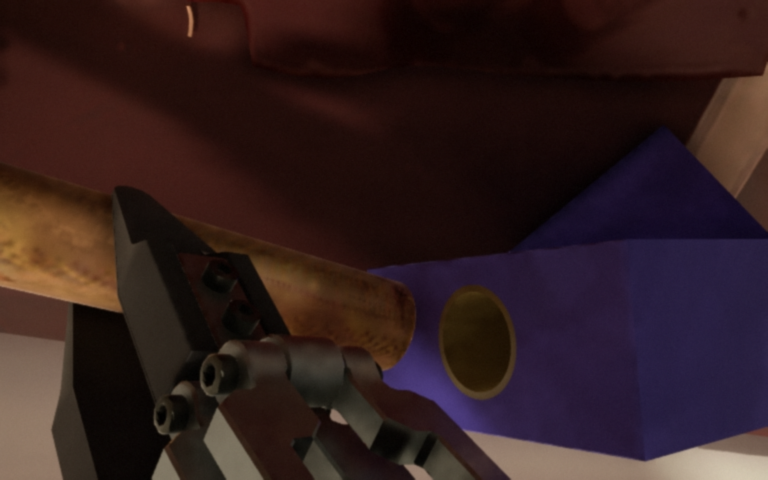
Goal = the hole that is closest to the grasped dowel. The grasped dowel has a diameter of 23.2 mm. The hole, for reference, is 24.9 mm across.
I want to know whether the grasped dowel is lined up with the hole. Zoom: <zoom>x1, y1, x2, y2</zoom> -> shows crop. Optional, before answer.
<zoom>250, 50, 680, 480</zoom>
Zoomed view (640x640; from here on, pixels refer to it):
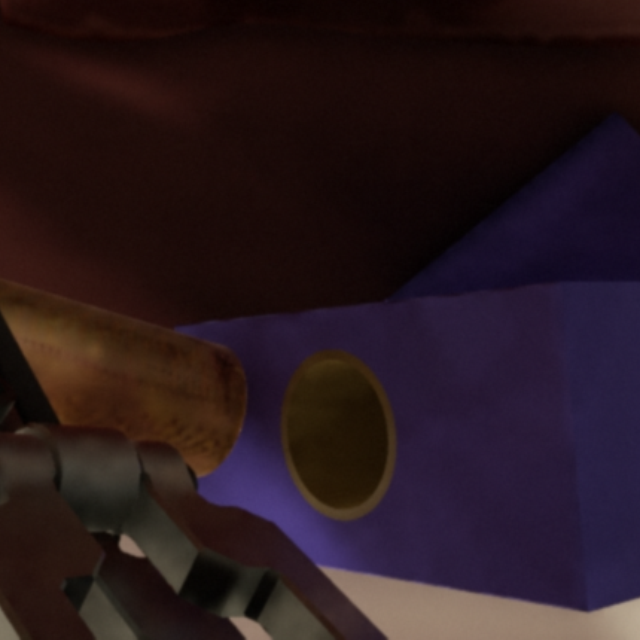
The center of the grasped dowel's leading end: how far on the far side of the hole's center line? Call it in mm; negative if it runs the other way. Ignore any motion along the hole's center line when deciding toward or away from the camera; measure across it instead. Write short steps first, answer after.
Leading end at (209,411), hole at (334,434)
Gap along the axis ≈ 12.7 mm
Pushed straight in, it lands at (266,406)
Its miss has a component of 65.1 px farther from the camera
Scale that way ≈ 3.71 px/mm
Offset = 65.1 / 3.71 = 17.5 mm
Answer: 17.5
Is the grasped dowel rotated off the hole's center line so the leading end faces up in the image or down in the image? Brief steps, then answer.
Leading end at (209,411)
30 mm back along its center line: (58,371)
If it were straight, that would be at (56,424)
The difference has a component of 52.4 px up in the image
At about 6.28 px/mm, that's 52.4 / 6.28 = 8.3 mm
Its back end leans asin(8.3 / 30) = 16° that way, so its leading end points down in the image
Answer: down
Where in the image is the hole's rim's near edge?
(387,430)
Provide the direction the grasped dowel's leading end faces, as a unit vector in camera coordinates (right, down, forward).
[0.81, 0.27, 0.51]
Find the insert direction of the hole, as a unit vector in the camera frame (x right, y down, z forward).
[0.82, 0.00, 0.58]
